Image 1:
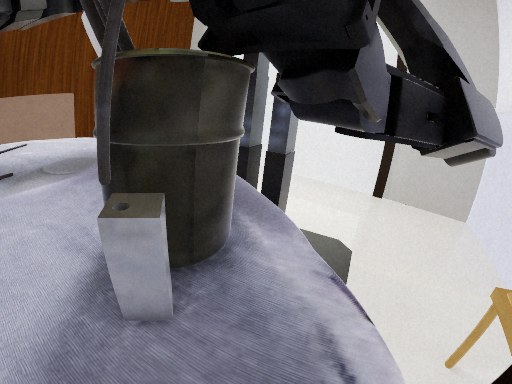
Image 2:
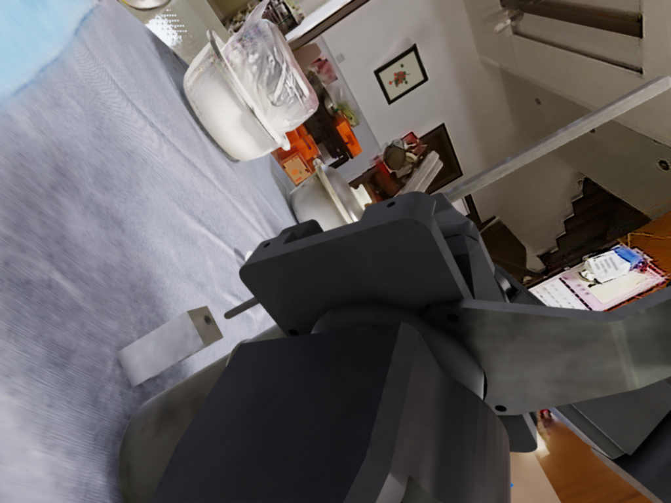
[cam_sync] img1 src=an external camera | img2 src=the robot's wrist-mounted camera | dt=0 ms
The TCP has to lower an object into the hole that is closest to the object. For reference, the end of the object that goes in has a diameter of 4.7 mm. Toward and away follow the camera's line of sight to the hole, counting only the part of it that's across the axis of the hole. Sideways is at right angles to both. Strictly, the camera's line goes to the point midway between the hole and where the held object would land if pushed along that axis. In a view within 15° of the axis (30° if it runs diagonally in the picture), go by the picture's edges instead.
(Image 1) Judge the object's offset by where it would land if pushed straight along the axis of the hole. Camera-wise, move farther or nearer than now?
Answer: Nearer
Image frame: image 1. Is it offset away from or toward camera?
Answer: Away
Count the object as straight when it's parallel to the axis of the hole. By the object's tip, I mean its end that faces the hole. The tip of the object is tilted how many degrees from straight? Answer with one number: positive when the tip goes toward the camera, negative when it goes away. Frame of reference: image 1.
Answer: +2°
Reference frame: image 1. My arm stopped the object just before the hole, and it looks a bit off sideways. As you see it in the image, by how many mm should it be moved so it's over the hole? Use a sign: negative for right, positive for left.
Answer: -5 mm
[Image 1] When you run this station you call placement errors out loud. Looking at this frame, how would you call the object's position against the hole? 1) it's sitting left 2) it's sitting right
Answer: 1
